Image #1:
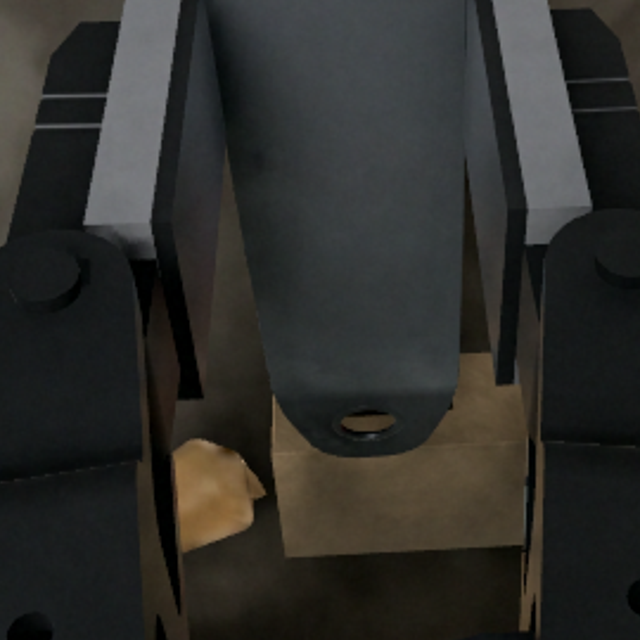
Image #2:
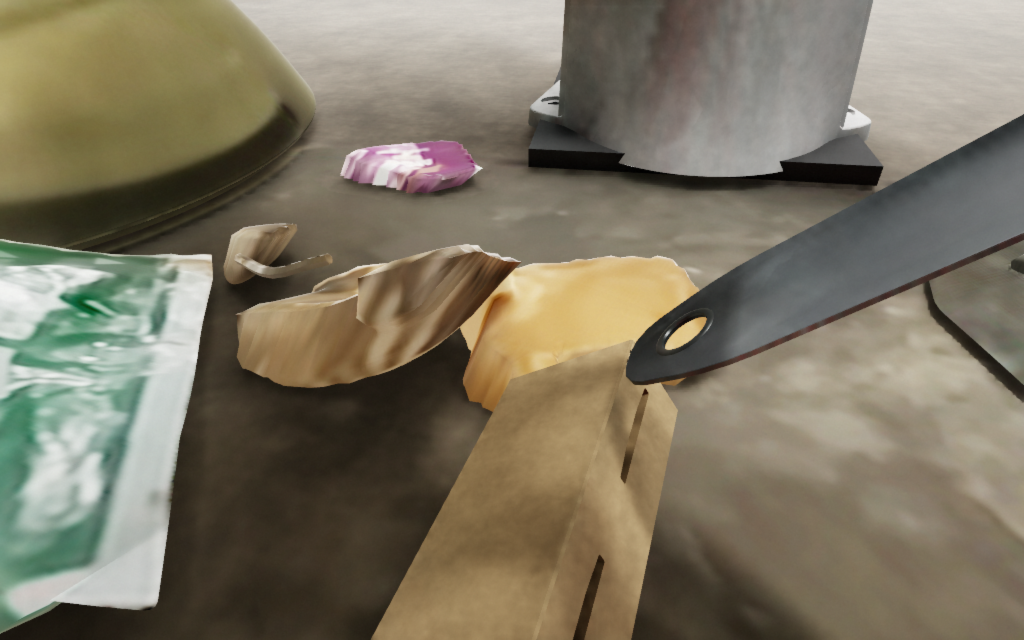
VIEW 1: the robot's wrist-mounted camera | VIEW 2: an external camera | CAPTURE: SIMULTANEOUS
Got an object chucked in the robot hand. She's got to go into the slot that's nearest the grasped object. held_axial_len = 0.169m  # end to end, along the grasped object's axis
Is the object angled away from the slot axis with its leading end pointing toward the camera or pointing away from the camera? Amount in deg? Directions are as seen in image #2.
Away, 4°
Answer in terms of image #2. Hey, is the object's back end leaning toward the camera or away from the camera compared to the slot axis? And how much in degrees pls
Toward, 4°
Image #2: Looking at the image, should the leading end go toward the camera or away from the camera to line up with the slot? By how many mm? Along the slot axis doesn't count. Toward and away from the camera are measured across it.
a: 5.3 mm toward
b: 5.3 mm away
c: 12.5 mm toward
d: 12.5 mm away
b
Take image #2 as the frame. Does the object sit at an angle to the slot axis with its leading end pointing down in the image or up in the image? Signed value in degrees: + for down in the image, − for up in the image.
7
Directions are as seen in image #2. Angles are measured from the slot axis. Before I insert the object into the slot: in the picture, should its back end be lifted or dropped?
Dropped
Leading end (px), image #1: (370, 455)
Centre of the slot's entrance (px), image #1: (383, 410)
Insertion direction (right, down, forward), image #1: [-0.01, 0.70, 0.71]
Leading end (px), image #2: (629, 361)
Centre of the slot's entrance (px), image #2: (635, 431)
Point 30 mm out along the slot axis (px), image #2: (814, 388)
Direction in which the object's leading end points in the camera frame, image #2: [-0.68, 0.42, 0.59]
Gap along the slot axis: 5.3 mm
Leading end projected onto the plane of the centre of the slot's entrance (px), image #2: (602, 369)
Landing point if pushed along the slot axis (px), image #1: (371, 475)
